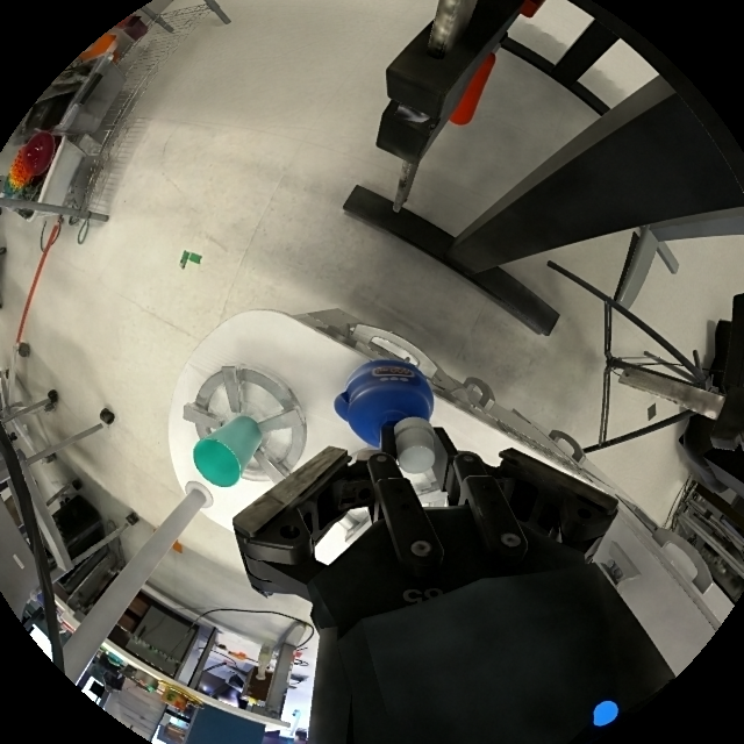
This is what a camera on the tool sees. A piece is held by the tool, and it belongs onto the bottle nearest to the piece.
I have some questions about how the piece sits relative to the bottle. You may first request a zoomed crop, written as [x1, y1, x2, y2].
[370, 390, 490, 510]
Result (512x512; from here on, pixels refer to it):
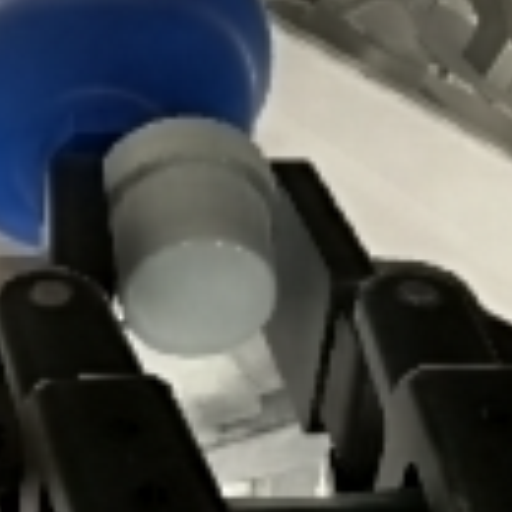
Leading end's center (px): [182, 193]
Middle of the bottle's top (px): [104, 192]
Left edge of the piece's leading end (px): [91, 207]
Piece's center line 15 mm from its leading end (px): [192, 259]
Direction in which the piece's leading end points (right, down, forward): [0.04, -0.37, 0.93]
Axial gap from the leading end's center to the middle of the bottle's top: 6 mm
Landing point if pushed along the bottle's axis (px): [177, 174]
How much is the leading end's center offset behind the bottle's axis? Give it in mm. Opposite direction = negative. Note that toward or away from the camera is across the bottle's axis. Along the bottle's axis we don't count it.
-1
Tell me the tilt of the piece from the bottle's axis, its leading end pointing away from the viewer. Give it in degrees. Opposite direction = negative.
-8
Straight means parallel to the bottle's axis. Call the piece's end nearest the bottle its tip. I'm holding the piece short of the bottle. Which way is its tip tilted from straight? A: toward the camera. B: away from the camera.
A
